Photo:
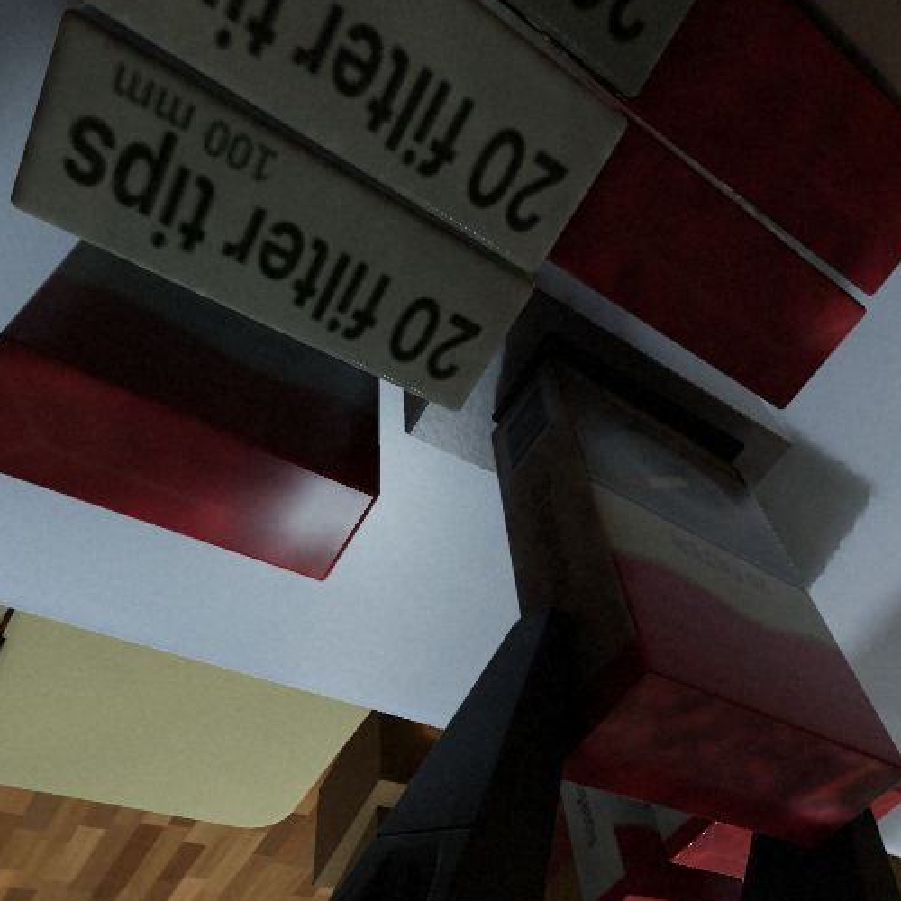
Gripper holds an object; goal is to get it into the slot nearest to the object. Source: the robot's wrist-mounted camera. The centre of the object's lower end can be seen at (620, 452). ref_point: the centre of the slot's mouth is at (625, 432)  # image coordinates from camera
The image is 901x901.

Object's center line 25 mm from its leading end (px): (646, 518)
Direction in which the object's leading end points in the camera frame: [-0.21, -0.63, 0.75]
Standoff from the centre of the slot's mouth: 2.8 mm
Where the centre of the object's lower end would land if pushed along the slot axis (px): (617, 445)

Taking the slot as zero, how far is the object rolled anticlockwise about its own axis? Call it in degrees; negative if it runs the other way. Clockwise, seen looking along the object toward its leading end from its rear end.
-2

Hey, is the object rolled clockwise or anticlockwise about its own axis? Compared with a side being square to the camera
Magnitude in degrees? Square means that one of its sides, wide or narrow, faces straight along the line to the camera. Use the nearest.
34° anticlockwise

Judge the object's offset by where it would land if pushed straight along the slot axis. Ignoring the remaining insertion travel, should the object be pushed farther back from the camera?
No.

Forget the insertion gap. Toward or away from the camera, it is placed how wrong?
Too far away from the camera

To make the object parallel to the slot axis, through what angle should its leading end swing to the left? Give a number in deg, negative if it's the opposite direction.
1

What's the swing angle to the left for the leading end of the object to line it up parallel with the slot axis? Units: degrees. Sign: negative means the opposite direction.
1

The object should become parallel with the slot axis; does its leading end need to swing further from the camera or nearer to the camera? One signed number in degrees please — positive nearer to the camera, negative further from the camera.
0
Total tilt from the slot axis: 1°
